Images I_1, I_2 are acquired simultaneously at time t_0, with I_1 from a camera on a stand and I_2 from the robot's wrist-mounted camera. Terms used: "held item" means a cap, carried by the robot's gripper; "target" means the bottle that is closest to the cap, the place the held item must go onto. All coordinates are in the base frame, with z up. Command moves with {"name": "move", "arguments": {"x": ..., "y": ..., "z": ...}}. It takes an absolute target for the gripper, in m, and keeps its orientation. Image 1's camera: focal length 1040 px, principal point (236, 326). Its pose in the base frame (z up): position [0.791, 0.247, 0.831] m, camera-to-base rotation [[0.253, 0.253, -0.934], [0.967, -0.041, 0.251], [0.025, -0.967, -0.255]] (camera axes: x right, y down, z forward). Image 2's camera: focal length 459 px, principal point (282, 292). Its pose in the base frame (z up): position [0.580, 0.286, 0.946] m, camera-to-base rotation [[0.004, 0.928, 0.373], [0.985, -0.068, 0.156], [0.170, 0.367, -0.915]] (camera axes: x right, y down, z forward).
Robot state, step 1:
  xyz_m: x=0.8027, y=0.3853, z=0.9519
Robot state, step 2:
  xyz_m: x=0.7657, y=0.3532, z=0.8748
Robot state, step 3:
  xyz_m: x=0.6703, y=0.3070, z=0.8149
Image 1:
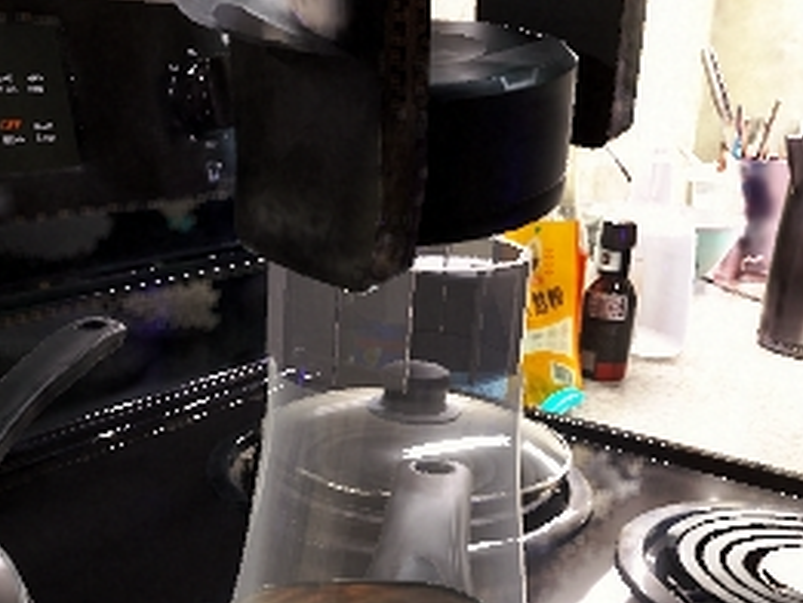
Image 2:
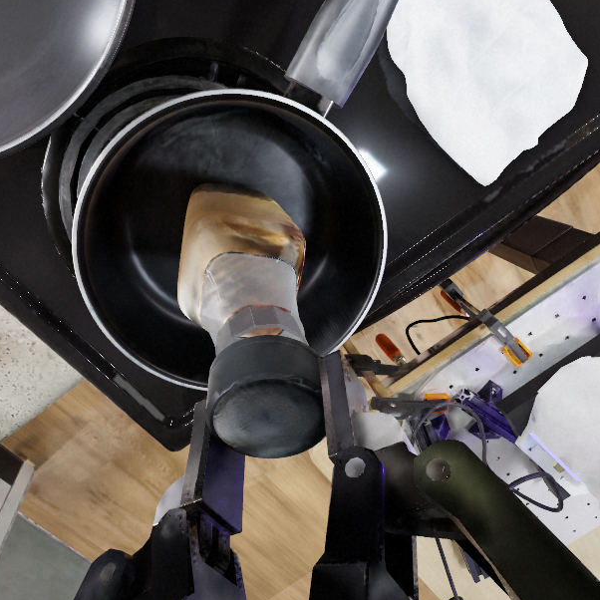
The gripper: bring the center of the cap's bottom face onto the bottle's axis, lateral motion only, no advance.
{"name": "move", "arguments": {"x": 0.6702, "y": 0.3069, "z": 0.8149}}
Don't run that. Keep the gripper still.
{"name": "move", "arguments": {"x": 0.6703, "y": 0.3070, "z": 0.8149}}
